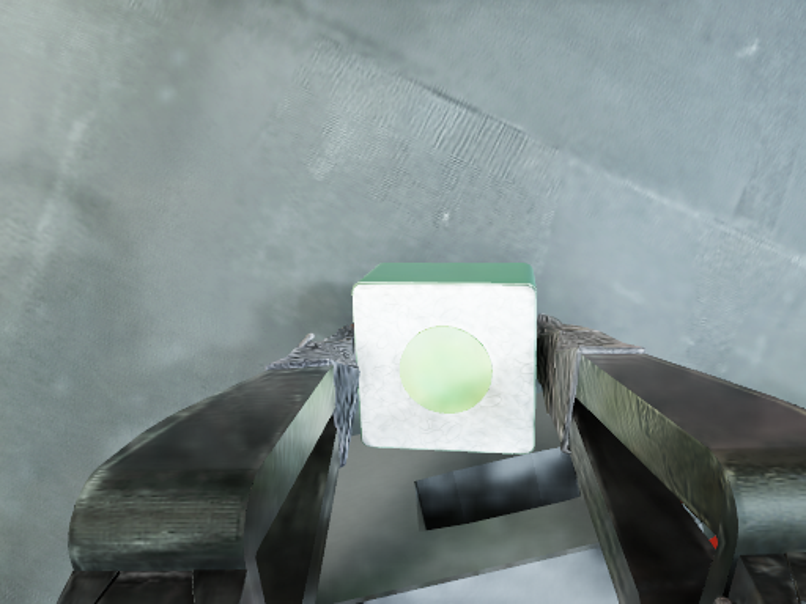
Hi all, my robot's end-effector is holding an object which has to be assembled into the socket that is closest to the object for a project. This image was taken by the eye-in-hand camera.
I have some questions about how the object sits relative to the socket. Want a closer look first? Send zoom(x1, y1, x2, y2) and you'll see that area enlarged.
zoom(270, 164, 710, 604)
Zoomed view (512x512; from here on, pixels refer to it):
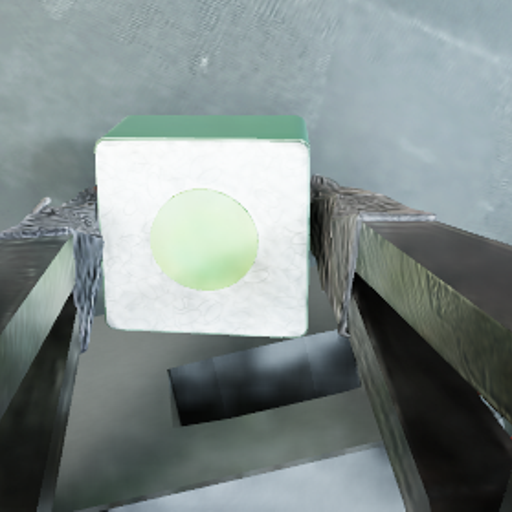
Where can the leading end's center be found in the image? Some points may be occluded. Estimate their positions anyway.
(210, 309)
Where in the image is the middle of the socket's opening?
(269, 374)
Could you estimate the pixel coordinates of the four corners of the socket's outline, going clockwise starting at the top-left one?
(165, 368), (350, 325), (393, 380), (173, 431)
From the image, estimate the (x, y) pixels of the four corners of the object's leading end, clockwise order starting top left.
(129, 283), (305, 290), (307, 339), (105, 330)
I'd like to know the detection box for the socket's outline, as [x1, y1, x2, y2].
[165, 325, 393, 431]
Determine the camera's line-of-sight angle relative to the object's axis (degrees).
64
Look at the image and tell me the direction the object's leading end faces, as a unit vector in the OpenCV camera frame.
[0.04, 0.97, 0.25]
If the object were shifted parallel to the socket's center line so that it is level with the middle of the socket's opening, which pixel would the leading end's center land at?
(225, 375)
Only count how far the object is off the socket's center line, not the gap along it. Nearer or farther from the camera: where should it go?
nearer
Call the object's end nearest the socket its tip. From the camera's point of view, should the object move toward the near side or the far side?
Toward the near side.
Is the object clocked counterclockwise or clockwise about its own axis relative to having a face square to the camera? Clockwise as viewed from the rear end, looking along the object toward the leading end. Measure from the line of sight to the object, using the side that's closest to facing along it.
Clockwise
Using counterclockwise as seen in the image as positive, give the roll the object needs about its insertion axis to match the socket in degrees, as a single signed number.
13
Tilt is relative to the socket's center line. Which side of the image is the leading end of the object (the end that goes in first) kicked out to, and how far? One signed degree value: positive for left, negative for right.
11°
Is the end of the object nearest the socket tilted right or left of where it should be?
left
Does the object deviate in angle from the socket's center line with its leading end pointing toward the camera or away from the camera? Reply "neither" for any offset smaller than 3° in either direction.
Away
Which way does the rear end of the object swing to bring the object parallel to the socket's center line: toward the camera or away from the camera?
Away
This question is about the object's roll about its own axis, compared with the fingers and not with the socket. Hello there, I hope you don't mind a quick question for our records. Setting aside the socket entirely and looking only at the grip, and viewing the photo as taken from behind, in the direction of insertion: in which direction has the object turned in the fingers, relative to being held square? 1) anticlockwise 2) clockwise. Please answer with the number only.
2
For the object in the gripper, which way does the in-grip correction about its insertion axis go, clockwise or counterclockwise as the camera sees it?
counterclockwise
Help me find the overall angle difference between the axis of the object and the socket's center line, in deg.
11
